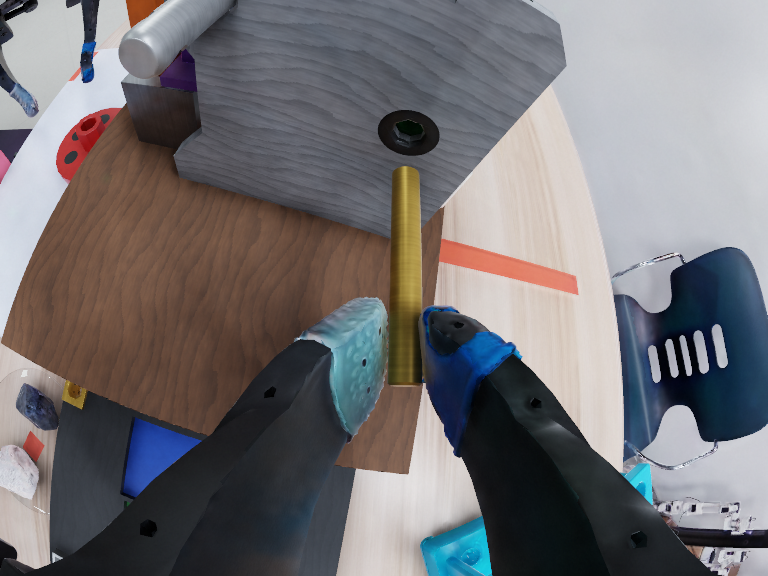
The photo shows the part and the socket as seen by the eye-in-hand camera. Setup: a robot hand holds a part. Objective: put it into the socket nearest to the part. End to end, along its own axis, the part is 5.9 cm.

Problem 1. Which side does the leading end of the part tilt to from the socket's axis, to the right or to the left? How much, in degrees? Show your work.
Leading end at (405, 173)
50 mm back along its center line: (405, 346)
If it were straight, that would be at (370, 340)
The difference has a component of 36.2 px to the right
At about 4.33 px/mm, that's 36.2 / 4.33 = 8.4 mm
Its back end leans asin(8.4 / 50) = 10° that way, so its leading end points to the left
Answer: Left, 10 deg
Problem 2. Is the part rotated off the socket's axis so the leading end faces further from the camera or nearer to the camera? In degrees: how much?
Nearer, 2 deg
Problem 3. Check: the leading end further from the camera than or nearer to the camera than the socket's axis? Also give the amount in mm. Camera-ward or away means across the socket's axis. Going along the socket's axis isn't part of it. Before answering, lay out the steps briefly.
Leading end at (405, 173), socket at (408, 133)
Gap along the axis ≈ 8.4 mm
Pushed straight in, it lands at (409, 154)
Its miss has a component of 19.5 px further from the camera
Scale that way ≈ 2.38 px/mm
Offset = 19.5 / 2.38 = 8.2 mm
Answer: Further, 8.2 mm
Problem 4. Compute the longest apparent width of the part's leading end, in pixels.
27 px
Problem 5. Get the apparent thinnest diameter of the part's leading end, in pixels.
17 px
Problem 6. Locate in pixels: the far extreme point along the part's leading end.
(403, 181)
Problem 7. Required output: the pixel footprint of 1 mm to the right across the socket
3.5
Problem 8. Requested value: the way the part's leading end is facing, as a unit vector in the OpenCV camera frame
[0.03, -0.94, 0.34]
